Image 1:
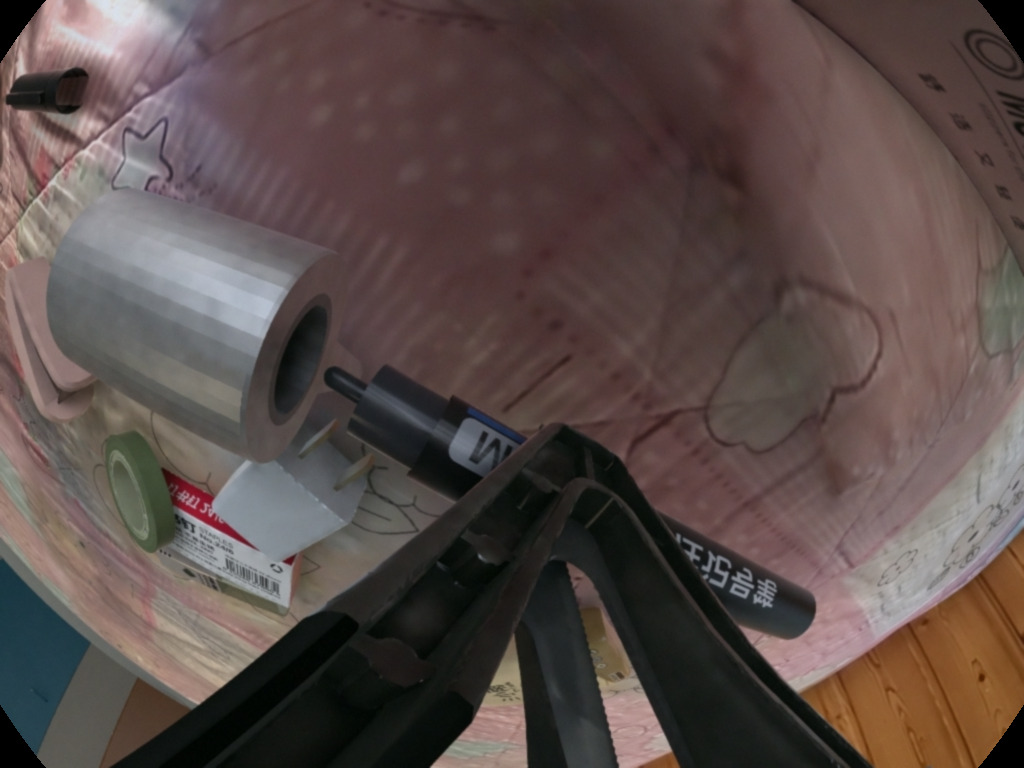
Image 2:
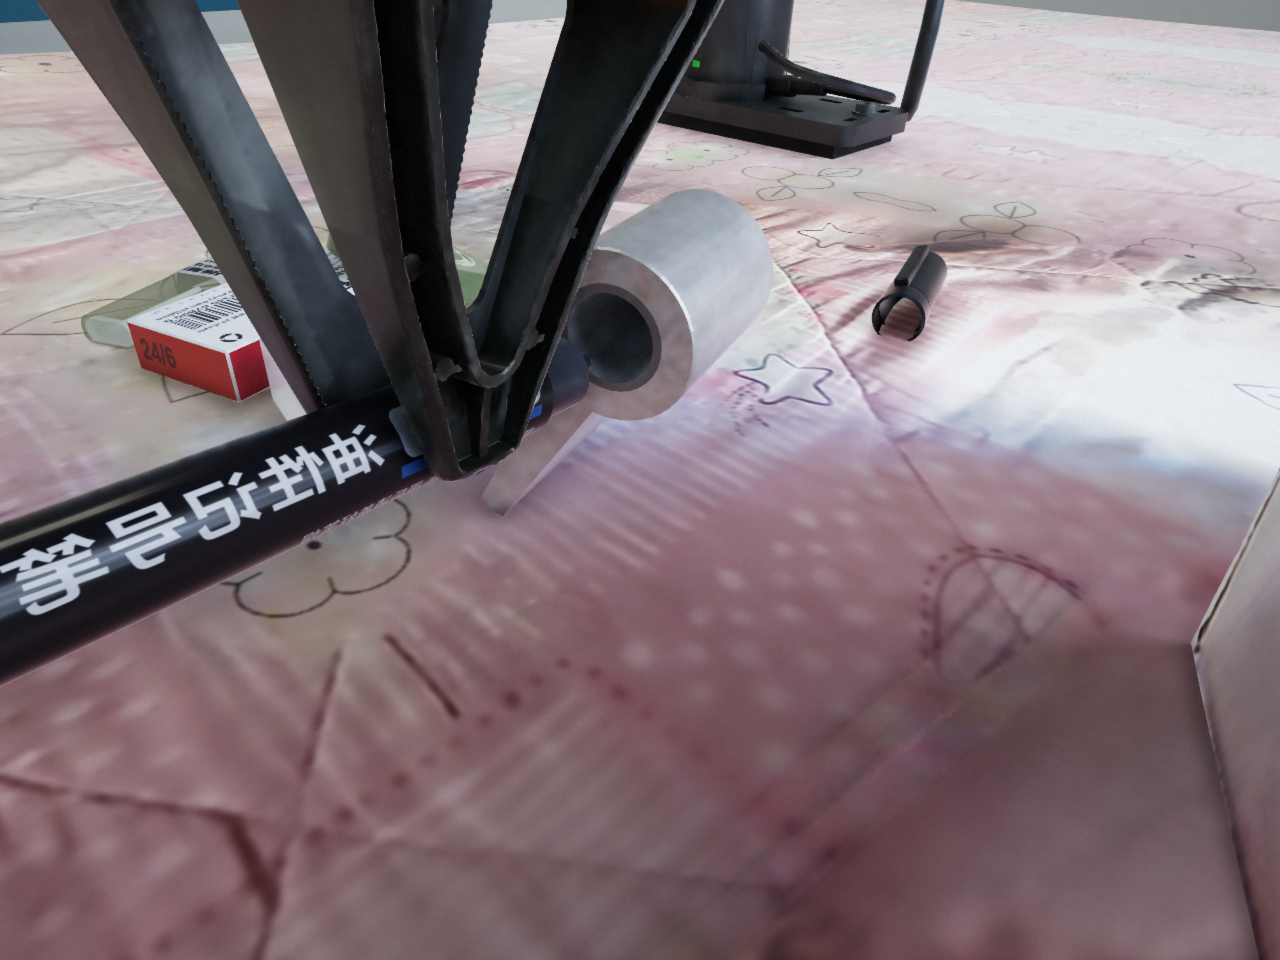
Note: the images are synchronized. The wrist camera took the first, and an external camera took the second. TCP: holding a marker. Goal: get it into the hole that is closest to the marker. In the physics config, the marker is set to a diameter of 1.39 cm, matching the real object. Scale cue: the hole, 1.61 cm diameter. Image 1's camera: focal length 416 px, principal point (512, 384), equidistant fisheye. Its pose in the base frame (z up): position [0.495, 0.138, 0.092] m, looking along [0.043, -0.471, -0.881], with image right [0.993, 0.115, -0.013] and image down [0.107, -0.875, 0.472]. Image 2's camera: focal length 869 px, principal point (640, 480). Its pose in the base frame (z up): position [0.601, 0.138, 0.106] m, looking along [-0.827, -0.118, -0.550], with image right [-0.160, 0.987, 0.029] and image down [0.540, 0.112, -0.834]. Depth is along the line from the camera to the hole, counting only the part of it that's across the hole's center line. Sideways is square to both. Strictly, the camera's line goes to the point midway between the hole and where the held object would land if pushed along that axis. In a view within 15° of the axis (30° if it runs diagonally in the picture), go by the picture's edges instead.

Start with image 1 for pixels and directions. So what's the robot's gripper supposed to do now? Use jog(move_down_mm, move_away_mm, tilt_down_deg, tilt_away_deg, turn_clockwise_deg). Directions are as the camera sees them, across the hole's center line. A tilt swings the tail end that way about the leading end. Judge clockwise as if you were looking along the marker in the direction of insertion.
jog(-0.3, -4.4, -10, 1, 0)
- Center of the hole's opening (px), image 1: (302, 360)
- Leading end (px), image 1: (325, 371)
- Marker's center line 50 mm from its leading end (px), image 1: (606, 529)
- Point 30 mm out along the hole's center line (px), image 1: (503, 436)
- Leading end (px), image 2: (587, 360)
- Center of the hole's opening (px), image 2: (609, 339)
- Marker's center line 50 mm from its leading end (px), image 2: (352, 458)
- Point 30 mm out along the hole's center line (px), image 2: (512, 415)
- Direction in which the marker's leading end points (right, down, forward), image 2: [0.54, -0.35, 0.76]
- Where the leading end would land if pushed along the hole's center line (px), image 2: (595, 354)
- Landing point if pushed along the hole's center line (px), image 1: (309, 365)
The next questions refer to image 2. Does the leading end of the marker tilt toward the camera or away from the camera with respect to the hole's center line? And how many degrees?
Toward, 1°
